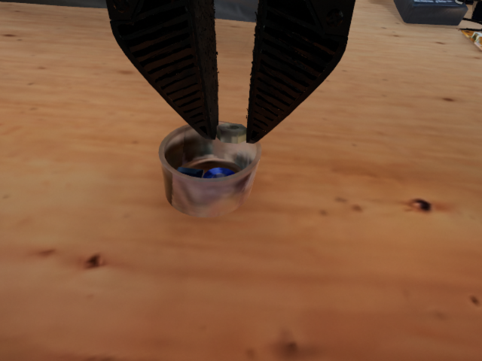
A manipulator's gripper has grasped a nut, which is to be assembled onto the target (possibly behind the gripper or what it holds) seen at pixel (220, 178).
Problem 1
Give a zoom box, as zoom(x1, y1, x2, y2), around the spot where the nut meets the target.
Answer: zoom(200, 110, 300, 210)
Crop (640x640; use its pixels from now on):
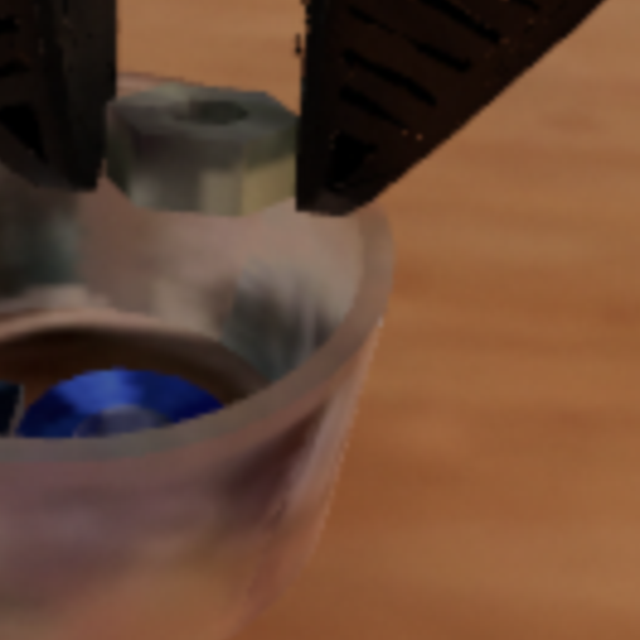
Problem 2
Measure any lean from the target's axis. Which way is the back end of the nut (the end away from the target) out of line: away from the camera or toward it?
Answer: Away from the camera
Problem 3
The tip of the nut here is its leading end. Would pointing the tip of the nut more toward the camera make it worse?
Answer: Yes
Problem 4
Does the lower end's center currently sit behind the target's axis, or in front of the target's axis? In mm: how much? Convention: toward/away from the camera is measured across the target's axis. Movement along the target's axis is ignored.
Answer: 4.7 mm behind
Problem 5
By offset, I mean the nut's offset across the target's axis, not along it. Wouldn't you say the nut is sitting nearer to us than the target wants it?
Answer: No
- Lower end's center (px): (201, 184)
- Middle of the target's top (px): (128, 442)
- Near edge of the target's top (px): (124, 522)
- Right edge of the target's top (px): (243, 446)
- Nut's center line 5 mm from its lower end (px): (205, 111)
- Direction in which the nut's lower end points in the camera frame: [-0.06, 0.89, 0.44]
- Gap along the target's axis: 18.9 mm
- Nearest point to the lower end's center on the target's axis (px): (133, 225)
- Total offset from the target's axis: 6.4 mm
